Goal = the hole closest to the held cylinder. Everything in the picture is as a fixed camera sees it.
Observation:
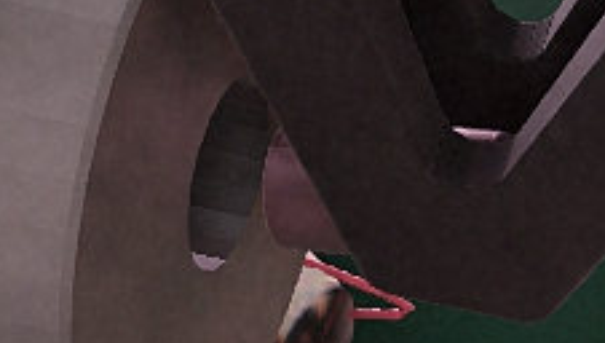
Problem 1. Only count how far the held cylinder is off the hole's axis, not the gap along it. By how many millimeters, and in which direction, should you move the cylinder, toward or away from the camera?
4.0 mm toward the camera
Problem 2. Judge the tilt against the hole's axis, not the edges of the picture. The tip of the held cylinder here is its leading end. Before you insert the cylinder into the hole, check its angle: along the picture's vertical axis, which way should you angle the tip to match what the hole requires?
Up
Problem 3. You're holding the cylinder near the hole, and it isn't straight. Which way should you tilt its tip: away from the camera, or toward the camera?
toward
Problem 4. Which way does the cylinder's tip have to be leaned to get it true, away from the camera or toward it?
Toward
